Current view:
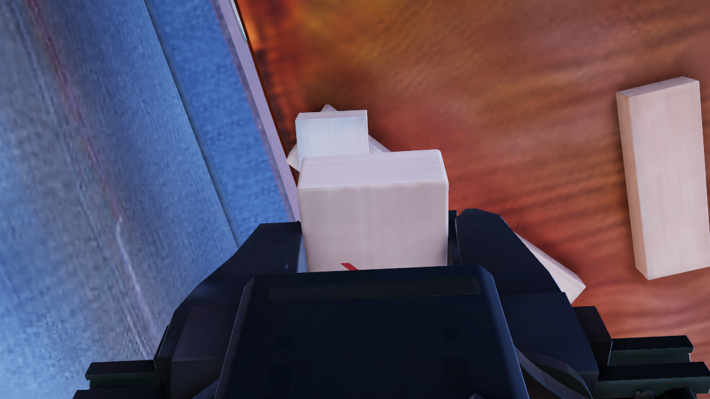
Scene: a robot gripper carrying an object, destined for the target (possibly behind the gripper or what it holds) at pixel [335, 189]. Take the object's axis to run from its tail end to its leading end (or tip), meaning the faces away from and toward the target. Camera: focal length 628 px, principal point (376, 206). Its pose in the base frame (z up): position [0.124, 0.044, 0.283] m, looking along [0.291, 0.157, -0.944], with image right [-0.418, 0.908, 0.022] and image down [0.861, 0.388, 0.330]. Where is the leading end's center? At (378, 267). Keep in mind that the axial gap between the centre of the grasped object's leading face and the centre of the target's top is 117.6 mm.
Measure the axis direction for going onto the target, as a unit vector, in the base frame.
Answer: [0.00, 0.00, -1.00]
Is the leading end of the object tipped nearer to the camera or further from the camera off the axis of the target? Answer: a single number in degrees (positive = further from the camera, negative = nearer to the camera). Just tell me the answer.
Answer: -11
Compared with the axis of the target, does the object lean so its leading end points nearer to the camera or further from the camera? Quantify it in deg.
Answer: 11° nearer
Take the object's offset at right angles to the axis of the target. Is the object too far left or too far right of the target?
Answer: right
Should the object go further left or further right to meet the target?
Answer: left
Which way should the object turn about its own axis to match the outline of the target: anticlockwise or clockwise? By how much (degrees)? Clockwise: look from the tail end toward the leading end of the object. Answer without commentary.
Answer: 1° clockwise
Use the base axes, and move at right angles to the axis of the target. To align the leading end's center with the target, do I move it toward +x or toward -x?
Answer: +x
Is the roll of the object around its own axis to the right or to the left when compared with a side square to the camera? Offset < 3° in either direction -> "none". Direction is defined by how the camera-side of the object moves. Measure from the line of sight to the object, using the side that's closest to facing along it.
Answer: none
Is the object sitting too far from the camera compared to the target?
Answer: No
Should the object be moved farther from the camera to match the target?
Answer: Yes
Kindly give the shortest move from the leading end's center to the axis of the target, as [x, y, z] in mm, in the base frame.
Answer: [22.7, -6.2, 0.0]
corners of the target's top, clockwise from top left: (294, 119), (367, 115), (374, 254), (306, 257)
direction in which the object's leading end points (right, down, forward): [-0.02, -0.51, 0.86]
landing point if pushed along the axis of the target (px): (371, 147)
